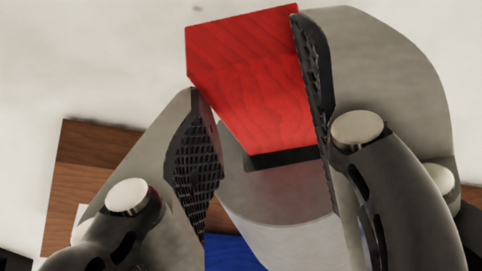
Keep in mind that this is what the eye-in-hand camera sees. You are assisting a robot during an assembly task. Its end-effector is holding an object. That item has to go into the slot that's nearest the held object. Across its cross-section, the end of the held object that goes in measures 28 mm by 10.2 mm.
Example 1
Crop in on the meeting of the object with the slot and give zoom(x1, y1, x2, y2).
zoom(140, 0, 410, 270)
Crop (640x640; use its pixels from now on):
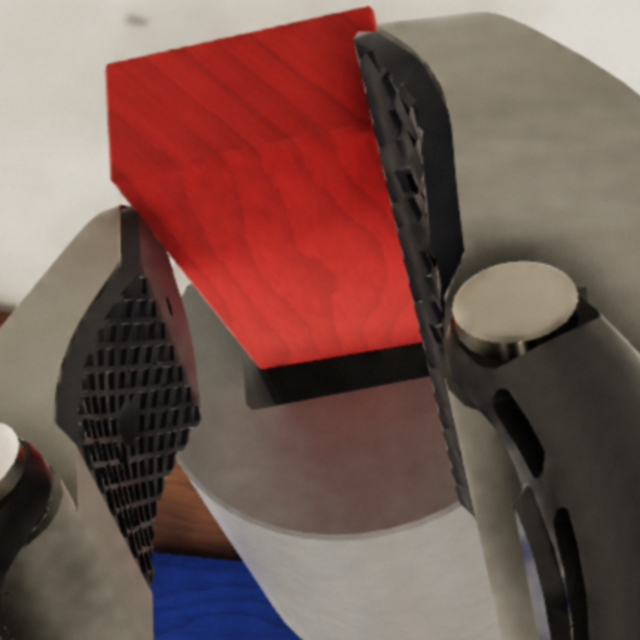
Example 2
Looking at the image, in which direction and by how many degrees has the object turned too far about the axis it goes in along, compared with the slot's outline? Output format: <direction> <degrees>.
clockwise 2
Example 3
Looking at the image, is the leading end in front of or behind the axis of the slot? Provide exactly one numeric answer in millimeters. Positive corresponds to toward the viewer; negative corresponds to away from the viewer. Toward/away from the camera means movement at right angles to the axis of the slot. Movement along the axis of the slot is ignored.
+0.4
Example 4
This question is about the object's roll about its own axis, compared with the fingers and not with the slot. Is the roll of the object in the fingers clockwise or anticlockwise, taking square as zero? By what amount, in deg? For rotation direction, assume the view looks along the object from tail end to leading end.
clockwise, 1°
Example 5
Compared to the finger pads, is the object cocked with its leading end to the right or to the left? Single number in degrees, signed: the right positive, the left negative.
0
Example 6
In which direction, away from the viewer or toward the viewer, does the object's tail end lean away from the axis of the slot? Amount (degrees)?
toward, 12°
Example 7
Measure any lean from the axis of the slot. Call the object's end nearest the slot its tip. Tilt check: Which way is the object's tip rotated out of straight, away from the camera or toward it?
The tip is rotated 12° away from the camera.
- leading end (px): (347, 340)
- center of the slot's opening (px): (349, 346)
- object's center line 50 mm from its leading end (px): (278, 178)
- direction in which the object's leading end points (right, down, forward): [0.24, 0.37, 0.90]
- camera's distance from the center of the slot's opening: 18.1 cm
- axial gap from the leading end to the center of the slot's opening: 2.5 mm
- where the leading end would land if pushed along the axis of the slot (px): (350, 348)
